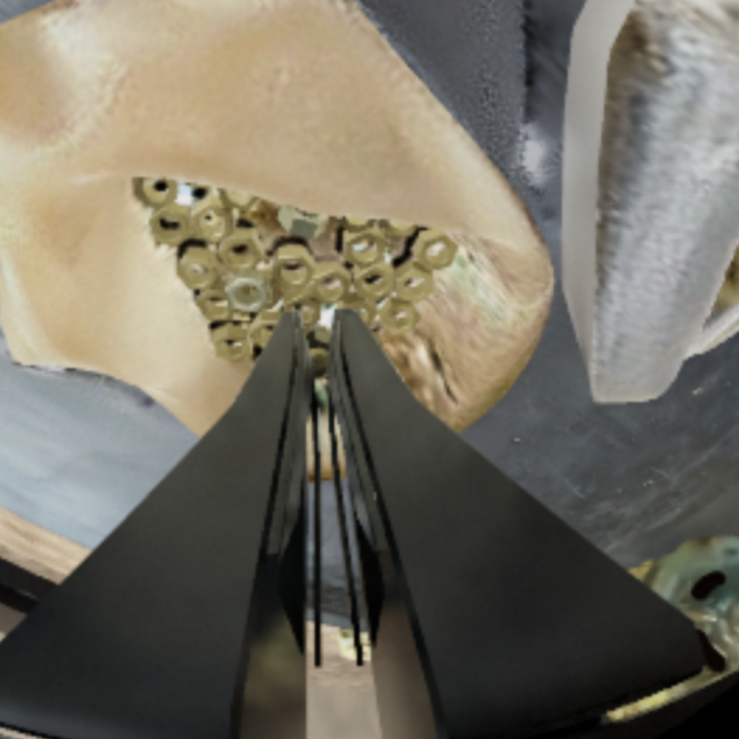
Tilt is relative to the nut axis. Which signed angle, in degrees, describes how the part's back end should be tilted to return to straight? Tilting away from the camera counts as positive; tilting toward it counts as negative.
+10.1°
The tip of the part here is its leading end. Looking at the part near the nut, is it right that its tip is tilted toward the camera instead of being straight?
No
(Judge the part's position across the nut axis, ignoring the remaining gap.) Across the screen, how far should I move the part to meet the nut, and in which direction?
2.7 mm to the left
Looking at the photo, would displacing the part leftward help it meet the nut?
Yes
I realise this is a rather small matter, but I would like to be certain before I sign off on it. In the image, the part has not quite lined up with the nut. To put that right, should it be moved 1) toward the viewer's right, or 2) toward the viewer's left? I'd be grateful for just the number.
2
